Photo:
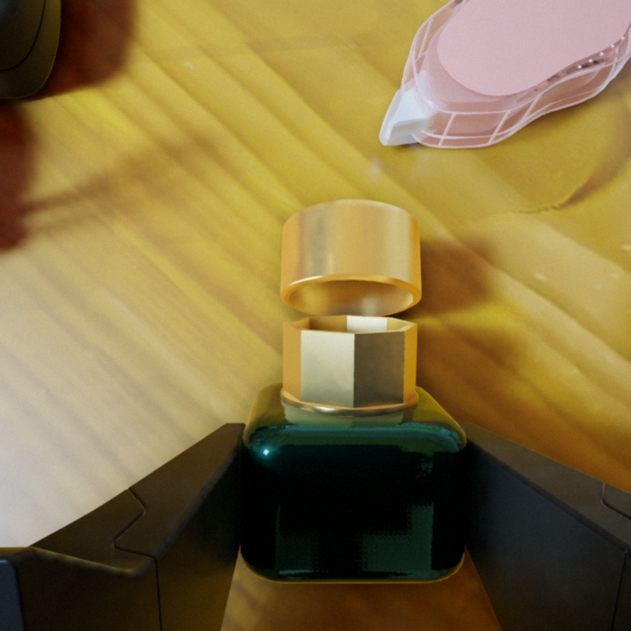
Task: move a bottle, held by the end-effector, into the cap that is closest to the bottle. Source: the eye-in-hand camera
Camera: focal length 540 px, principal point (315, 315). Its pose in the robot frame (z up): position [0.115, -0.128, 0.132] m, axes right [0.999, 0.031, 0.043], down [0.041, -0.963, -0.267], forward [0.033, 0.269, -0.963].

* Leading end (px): (350, 321)
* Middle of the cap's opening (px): (350, 300)
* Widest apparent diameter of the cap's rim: 125 px
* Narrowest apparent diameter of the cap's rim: 37 px
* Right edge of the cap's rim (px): (413, 300)
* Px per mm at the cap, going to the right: 4.6
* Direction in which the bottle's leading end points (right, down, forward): [0.02, -0.99, -0.10]
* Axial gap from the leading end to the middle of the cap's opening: 8.1 mm
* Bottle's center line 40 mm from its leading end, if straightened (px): (349, 548)
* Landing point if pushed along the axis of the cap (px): (350, 281)
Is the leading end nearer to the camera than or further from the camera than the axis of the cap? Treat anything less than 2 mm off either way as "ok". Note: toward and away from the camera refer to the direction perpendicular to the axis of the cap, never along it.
Nearer
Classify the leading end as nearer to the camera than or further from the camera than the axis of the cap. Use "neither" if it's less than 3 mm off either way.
Nearer
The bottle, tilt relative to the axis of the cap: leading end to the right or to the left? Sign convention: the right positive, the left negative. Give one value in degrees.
1.1
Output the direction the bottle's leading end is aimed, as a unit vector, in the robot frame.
[-0.03, 0.93, 0.36]
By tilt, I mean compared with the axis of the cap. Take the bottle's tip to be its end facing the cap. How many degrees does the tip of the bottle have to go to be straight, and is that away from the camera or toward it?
21.6°, away from the camera
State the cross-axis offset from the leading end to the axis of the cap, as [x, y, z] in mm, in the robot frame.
[1.3, -0.1, -12.6]
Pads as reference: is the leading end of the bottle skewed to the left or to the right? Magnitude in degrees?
Right, 0.6 deg
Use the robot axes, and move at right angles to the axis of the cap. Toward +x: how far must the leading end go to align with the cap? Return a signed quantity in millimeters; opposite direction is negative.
1.3
